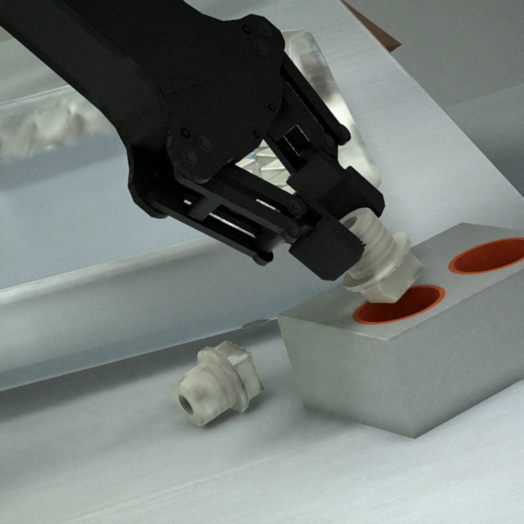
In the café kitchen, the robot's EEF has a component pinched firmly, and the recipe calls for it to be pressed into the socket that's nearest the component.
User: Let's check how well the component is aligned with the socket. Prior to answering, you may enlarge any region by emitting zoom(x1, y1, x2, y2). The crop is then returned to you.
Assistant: zoom(310, 180, 480, 350)
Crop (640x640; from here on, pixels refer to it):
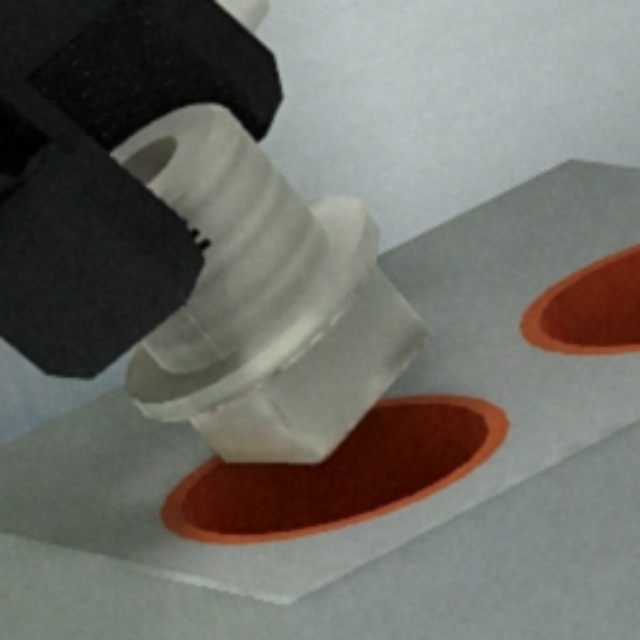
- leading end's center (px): (330, 401)
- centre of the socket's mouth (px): (334, 468)
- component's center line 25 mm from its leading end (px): (164, 202)
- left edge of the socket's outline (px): (180, 512)
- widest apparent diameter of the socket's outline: 319 px
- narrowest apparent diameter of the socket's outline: 102 px
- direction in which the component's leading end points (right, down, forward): [0.62, 0.72, 0.31]
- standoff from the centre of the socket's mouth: 6.0 mm
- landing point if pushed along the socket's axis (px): (348, 461)
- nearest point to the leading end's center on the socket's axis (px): (316, 407)
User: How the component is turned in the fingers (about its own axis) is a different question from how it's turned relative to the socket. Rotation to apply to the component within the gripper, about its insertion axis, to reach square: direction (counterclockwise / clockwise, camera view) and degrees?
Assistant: counterclockwise, 30°
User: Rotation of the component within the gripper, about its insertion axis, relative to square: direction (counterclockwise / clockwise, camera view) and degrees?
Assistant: clockwise, 30°
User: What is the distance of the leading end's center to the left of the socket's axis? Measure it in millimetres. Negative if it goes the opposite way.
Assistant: -1.4
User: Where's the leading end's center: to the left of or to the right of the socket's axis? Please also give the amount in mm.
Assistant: right, 1.4 mm
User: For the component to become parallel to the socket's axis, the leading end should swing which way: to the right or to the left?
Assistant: left
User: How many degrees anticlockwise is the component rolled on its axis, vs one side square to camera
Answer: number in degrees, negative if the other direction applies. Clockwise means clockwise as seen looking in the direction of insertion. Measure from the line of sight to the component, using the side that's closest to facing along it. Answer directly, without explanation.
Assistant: 23
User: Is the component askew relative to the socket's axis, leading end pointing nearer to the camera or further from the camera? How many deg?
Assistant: further, 5°
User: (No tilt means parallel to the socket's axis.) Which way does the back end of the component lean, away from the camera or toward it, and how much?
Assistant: Toward the camera, 5 degrees.
